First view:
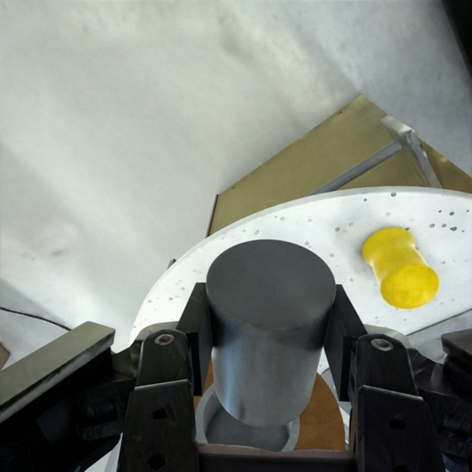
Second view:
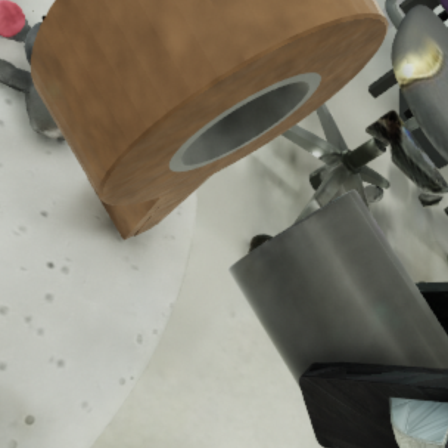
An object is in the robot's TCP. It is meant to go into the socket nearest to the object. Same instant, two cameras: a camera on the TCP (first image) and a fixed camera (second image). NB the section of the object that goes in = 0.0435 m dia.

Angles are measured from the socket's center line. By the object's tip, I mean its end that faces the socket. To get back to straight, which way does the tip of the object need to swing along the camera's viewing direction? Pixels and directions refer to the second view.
Toward the camera
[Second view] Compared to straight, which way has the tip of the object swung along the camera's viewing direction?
Away from the camera
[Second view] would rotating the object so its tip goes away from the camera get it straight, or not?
no
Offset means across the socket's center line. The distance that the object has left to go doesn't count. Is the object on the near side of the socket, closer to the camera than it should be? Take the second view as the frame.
Yes
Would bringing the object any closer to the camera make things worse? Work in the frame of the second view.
Yes
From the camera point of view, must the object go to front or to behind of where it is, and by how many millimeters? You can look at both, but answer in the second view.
To behind, 6.2 mm
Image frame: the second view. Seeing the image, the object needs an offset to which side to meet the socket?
The right
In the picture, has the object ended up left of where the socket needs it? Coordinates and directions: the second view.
Yes
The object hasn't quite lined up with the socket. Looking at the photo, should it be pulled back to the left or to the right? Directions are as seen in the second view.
It should be pulled back to the right.
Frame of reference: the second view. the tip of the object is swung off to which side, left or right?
left
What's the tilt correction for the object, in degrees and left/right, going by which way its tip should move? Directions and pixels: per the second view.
2° right
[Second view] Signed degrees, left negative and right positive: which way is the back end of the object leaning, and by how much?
+2°
